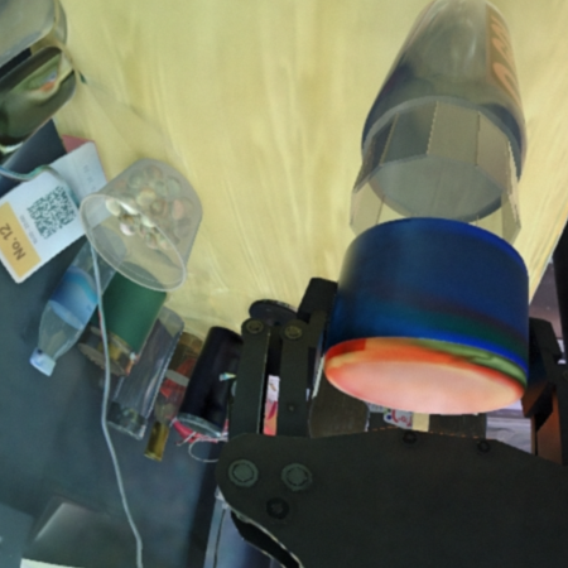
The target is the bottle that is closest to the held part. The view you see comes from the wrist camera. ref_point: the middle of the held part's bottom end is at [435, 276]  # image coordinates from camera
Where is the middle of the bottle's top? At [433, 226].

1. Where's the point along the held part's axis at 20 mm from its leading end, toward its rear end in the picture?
[429, 329]
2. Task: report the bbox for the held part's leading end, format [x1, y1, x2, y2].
[344, 216, 527, 316]
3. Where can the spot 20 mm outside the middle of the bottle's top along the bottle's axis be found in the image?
[427, 274]
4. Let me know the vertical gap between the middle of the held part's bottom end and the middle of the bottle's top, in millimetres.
7.3 mm
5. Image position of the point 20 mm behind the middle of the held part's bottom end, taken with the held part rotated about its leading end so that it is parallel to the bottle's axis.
[430, 325]
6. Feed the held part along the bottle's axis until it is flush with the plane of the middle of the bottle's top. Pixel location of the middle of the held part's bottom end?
[436, 259]
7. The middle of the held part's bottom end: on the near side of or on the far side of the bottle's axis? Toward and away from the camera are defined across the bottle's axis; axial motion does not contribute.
Far side
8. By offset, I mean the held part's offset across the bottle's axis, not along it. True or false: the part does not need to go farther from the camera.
True
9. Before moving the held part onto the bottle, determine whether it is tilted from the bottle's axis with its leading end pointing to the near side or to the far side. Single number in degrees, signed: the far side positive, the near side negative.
-7
